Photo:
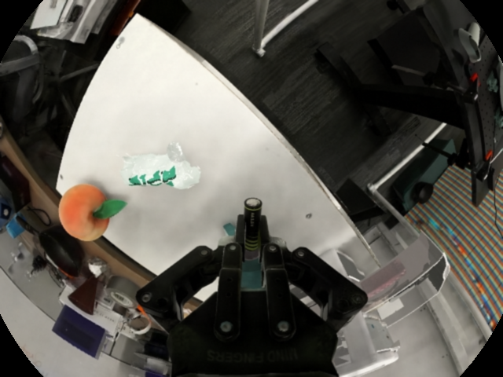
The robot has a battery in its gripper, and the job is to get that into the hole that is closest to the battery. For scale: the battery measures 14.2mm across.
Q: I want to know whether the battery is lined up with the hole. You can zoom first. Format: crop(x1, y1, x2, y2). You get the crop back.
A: crop(190, 190, 290, 290)
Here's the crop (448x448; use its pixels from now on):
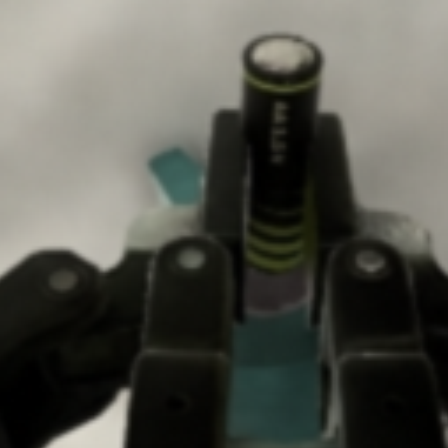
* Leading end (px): (270, 254)
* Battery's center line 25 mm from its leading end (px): (276, 165)
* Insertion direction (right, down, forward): [0.18, 0.87, 0.45]
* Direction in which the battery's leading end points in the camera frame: [-0.04, 0.86, 0.50]
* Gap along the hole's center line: 10.7 mm
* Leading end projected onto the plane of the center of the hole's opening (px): (279, 288)
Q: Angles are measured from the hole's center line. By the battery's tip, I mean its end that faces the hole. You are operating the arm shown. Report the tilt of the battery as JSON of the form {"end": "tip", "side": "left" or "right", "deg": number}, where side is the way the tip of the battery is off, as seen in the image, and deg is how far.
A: {"end": "tip", "side": "left", "deg": 11.9}
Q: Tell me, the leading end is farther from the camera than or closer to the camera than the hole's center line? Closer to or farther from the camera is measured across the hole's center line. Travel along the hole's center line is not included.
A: Closer
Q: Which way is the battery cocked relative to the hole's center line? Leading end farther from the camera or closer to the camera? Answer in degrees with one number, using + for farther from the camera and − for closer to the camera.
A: 5.1
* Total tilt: 12.9 degrees
